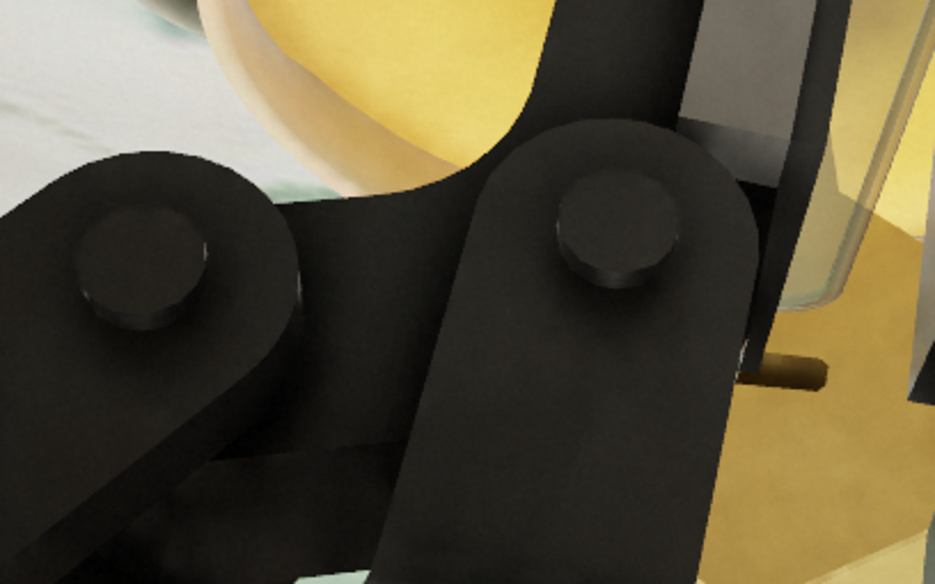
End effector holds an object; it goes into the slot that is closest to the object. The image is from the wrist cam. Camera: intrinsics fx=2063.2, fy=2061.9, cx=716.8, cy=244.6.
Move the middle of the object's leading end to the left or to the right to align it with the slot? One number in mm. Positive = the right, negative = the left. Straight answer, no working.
0.2
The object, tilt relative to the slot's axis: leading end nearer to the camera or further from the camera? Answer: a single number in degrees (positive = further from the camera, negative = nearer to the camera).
1
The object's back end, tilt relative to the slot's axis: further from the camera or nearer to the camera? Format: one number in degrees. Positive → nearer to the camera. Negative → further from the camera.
1
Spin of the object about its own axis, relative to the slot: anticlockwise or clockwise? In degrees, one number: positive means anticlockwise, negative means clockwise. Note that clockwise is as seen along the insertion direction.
4
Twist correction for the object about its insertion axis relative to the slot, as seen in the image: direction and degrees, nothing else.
clockwise 4°
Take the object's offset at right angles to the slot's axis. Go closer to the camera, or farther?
Farther.
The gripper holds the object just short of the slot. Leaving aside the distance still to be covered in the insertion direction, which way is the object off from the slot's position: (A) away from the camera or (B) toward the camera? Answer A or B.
B
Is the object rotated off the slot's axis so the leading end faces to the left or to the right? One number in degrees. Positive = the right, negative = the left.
-4
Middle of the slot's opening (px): (763, 369)
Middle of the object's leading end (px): (771, 306)
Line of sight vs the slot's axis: 26 degrees
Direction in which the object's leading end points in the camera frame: [-0.12, 0.46, 0.88]
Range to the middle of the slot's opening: 19.3 cm
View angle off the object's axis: 27 degrees
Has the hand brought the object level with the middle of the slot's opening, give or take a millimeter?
No
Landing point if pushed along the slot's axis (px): (759, 384)
